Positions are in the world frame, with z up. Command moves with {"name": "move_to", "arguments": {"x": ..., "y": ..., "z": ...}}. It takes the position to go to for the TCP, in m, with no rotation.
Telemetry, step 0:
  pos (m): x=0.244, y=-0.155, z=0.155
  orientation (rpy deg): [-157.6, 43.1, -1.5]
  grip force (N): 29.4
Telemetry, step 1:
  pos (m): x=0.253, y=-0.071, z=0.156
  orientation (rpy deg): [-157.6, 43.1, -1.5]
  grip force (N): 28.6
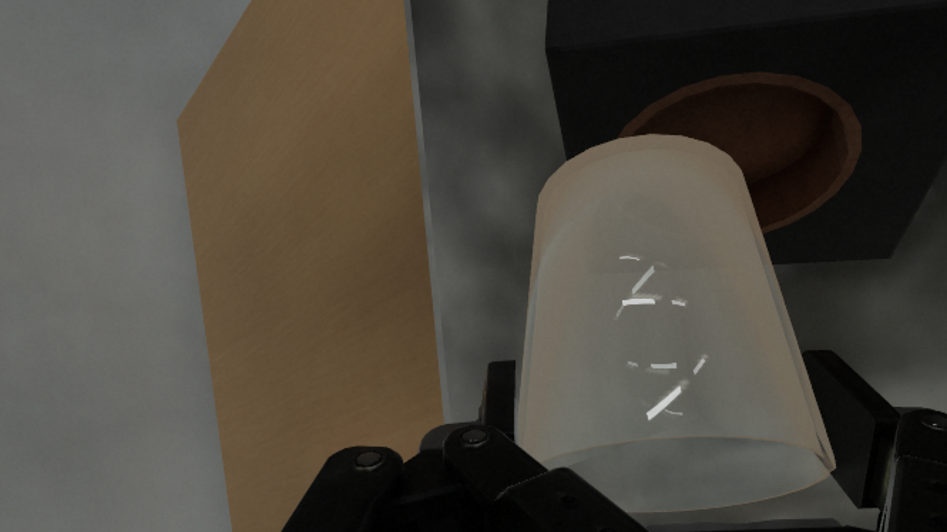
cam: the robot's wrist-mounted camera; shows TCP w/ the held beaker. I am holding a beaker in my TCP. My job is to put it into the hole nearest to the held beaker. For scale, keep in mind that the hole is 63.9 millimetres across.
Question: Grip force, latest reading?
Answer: 28.6 N
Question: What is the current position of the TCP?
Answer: x=0.253, y=-0.071, z=0.156
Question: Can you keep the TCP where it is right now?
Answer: {"name": "move_to", "arguments": {"x": 0.253, "y": -0.071, "z": 0.156}}
